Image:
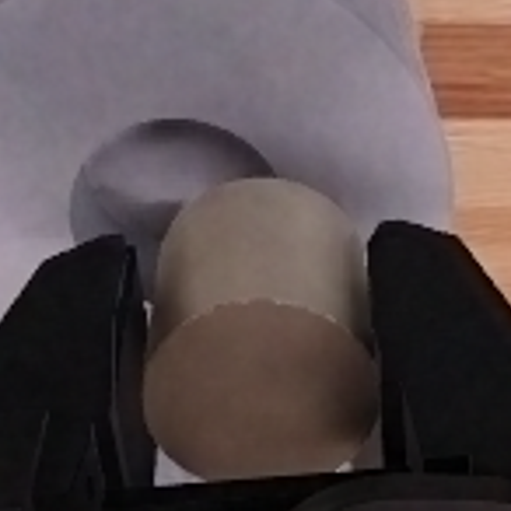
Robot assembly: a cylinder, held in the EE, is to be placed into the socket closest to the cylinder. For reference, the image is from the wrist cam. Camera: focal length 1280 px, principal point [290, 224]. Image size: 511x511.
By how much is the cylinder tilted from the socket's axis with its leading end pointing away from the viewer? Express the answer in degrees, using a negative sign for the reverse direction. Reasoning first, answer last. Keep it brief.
If it were straight, the cylinder would be seen about 32° from end-on
It's seen about 31° from end-on
Its tail end leans 32 - 31 = 1° toward the viewer, so its leading end points away from the viewer
Answer: 1
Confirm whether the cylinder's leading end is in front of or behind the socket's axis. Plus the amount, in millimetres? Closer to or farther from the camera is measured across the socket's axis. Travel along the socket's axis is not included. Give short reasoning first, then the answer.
Leading end at [262, 267], socket at [178, 217]
Gap along the axis ≈ 8.2 mm
Pushed straight in, it lands at [261, 236]
Its miss has a component of 15.6 px away from the viewer
Scale that way ≈ 6.21 px/mm
Offset = 15.6 / 6.21 = 2.5 mm
Answer: behind, 2.5 mm
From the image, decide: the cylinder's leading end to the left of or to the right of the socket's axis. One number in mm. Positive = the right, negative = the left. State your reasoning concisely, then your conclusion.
Leading end at [262, 267], socket at [178, 217]
Gap along the axis ≈ 8.2 mm
Pushed straight in, it lands at [261, 236]
Its miss has a component of 84.5 px to the right
Scale that way ≈ 7.2 px/mm
Offset = 84.5 / 7.2 = 11.7 mm
Answer: 11.7
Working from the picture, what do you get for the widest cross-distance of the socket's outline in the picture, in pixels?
218 px
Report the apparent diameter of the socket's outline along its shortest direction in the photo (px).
188 px
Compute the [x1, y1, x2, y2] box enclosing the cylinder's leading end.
[159, 176, 365, 351]
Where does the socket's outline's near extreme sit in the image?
[180, 118]
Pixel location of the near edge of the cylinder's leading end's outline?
[267, 175]
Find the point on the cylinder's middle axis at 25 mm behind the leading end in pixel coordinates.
[261, 377]
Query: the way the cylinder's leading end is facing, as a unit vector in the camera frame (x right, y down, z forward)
[-0.02, -0.49, 0.87]
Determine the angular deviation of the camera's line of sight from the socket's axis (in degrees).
30°
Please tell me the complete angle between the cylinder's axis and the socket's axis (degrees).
1°
